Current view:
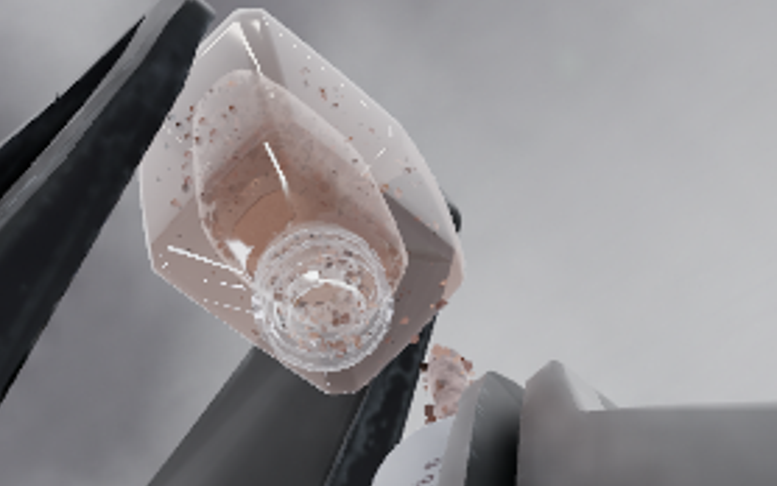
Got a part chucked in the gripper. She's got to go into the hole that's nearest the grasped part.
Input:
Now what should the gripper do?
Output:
Swing the part's tail end 5° to the right and 6° away from the viewer, pivoting on its leading end. Move the part 8 mm to the left and 4 mm toward the viewer. Then push it straight in.
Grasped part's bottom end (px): (442, 359)
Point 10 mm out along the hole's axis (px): (344, 373)
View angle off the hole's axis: 28°
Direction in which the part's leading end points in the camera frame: [-0.19, -0.36, 0.92]
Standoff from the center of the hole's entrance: 7 mm
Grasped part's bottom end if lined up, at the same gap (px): (339, 358)
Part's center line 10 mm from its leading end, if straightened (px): (467, 417)
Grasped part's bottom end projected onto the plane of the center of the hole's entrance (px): (426, 321)
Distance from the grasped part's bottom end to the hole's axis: 9 mm
